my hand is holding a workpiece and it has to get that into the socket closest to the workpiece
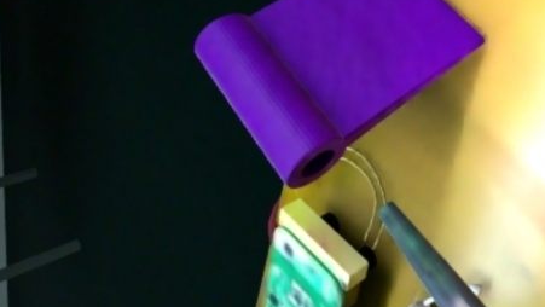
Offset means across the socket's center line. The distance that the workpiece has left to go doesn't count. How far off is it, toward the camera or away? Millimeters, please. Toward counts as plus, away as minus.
-3.2 mm

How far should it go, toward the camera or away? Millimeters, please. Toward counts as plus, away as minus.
+3.2 mm

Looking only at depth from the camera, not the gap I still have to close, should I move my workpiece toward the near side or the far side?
Toward the near side.

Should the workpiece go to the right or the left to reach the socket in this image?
The left

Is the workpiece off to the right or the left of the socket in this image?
The right

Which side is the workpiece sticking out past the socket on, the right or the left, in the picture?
right

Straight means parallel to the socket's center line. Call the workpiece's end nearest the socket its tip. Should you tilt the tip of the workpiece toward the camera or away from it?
toward
